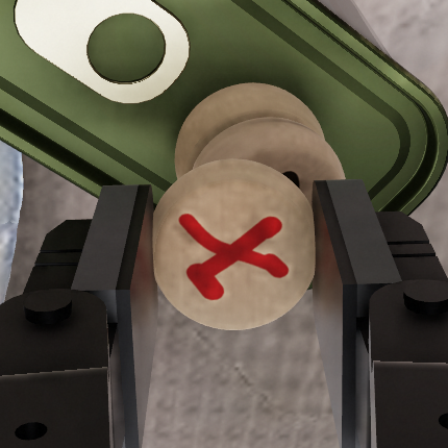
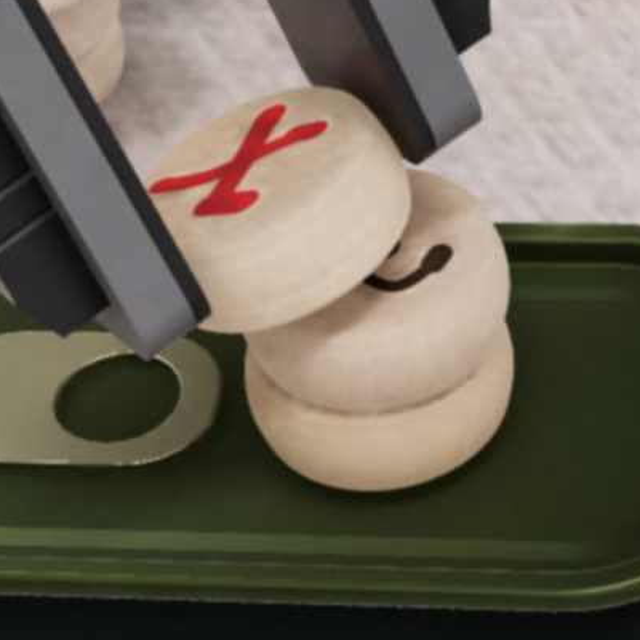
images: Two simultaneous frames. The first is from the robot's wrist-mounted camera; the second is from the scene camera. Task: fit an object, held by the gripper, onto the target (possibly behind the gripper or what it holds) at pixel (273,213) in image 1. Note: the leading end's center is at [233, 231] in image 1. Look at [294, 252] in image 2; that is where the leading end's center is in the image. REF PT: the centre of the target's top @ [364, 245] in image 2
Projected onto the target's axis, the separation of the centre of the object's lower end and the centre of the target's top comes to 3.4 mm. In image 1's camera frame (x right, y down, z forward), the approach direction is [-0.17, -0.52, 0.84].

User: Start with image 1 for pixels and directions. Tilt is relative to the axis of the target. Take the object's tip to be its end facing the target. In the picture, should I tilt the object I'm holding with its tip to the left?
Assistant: Yes
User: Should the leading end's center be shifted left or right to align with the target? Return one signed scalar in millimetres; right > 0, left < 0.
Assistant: 7
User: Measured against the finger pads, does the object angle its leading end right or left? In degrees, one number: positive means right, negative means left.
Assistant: 0.1
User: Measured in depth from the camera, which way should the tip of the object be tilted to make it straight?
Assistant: Toward the camera
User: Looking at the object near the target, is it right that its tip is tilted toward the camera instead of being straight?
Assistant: No
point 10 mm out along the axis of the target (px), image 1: [288, 252]
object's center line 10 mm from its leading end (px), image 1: [234, 257]
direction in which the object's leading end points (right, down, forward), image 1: [0.00, -0.29, 0.96]
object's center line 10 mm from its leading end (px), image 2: [246, 165]
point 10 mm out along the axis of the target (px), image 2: [348, 161]
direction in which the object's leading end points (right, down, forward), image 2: [0.42, 0.76, 0.50]
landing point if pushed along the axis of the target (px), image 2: [300, 280]
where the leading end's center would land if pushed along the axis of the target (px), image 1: [229, 218]
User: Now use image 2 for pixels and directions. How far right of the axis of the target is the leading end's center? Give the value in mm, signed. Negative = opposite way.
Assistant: -6
